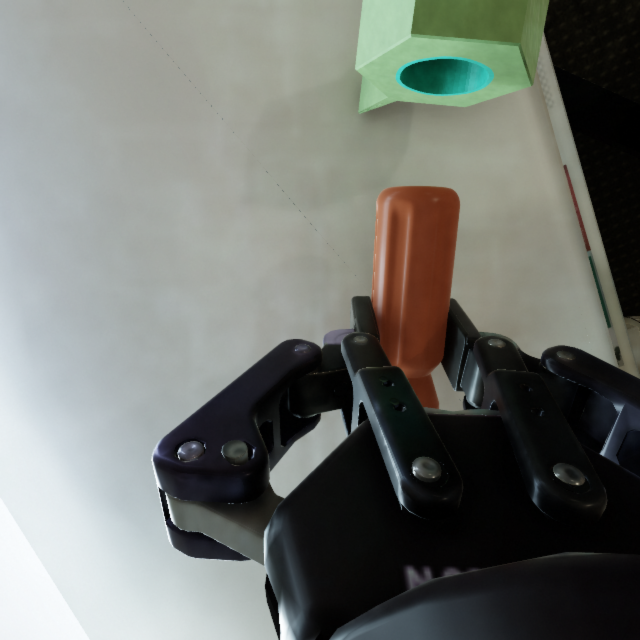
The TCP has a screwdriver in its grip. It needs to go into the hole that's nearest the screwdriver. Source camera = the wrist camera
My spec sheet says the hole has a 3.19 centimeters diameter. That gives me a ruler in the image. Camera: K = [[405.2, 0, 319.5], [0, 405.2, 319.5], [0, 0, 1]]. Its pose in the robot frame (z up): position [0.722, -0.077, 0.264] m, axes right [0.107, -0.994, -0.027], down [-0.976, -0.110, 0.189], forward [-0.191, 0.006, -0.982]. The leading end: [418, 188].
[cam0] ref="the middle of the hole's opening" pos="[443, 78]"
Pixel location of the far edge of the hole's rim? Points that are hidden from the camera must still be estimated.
[440, 94]
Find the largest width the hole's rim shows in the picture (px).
89
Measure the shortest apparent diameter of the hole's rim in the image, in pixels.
36
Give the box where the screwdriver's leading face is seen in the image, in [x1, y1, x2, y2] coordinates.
[381, 184, 456, 191]
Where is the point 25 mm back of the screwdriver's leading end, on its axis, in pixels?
[412, 256]
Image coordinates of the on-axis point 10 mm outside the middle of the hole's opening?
[438, 107]
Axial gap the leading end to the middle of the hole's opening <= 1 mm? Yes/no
No
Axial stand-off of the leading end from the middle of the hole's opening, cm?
4.1 cm
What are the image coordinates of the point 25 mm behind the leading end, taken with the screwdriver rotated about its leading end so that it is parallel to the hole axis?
[408, 256]
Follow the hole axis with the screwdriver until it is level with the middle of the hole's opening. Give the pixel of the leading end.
[436, 67]
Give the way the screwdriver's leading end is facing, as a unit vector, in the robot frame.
[1.00, 0.08, 0.04]
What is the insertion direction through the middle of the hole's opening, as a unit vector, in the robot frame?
[1.00, 0.00, 0.00]
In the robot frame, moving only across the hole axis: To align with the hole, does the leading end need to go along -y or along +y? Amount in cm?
0.5 cm -y
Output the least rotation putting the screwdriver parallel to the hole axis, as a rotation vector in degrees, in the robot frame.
[0, 2, -4]
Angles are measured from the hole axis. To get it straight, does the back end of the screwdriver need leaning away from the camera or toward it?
Toward the camera
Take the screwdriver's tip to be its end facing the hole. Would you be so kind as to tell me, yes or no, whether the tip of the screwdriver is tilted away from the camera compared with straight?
No
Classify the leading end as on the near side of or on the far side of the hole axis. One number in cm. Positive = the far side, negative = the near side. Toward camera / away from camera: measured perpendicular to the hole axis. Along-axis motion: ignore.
-0.9
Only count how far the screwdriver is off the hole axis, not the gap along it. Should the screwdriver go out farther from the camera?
Yes
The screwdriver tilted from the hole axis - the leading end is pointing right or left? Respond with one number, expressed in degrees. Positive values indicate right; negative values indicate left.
-4
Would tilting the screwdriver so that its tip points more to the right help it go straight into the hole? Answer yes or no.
yes
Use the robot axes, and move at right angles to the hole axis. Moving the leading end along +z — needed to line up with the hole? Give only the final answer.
No
